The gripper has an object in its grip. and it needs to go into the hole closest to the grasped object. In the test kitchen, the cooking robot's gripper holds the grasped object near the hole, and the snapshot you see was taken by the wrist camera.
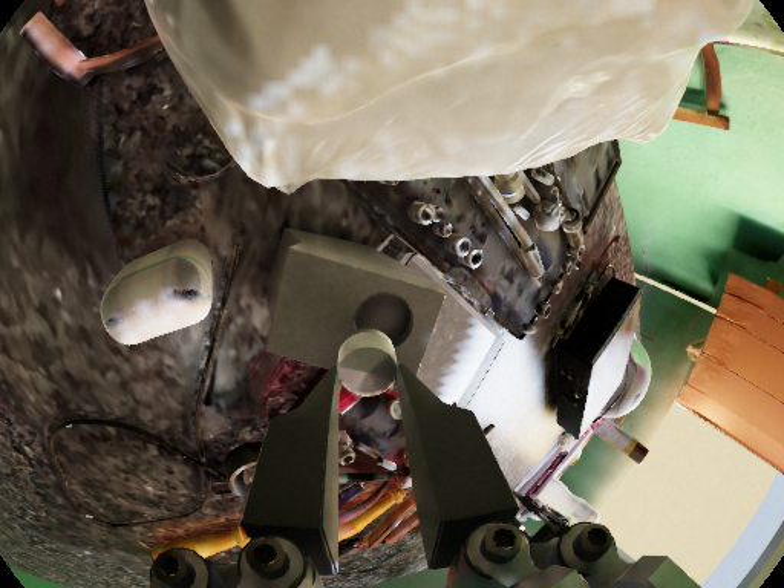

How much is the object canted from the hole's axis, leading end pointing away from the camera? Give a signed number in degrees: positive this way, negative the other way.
-4

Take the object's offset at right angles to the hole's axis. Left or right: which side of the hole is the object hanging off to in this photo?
left

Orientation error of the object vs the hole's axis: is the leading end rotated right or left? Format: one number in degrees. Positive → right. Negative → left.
-1

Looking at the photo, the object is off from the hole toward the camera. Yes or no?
No

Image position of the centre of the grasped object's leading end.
(366, 353)

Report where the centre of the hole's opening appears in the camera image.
(383, 322)

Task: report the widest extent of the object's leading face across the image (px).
55 px

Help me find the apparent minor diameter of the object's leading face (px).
48 px

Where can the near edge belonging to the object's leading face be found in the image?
(363, 327)

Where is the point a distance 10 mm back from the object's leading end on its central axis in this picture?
(367, 368)

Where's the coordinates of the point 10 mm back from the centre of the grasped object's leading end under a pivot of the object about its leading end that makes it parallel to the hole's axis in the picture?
(366, 366)

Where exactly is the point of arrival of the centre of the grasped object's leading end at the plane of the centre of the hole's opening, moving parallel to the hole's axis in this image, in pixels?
(366, 333)
